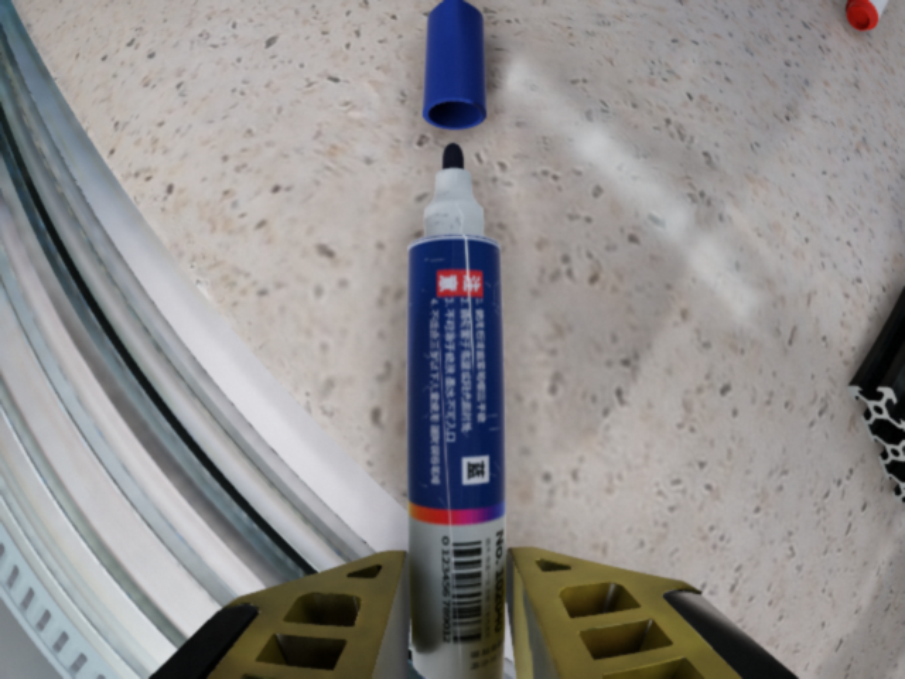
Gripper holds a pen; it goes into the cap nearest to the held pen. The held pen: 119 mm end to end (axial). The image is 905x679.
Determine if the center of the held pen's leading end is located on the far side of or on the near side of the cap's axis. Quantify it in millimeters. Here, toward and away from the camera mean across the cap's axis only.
8.2 mm to the near side

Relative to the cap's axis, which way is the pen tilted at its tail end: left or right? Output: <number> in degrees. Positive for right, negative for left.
1

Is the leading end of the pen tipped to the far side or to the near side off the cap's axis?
far side

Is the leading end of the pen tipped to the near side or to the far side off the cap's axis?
far side

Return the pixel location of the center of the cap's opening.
(454, 115)

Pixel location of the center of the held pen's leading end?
(452, 143)

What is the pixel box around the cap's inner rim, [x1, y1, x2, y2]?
[428, 101, 480, 127]

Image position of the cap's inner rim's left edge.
(428, 115)

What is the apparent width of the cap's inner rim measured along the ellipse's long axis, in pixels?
52

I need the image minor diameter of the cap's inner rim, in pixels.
26

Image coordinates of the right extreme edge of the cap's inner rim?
(480, 115)

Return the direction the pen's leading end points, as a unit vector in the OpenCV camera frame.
[-0.01, -1.00, 0.10]

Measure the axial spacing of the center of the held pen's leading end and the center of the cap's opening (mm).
12.3

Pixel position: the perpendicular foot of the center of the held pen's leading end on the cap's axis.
(454, 159)

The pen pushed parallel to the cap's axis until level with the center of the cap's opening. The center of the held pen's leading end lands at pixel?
(453, 97)

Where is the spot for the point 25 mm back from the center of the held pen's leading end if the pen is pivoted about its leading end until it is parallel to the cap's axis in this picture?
(451, 254)

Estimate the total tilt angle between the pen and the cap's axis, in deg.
3
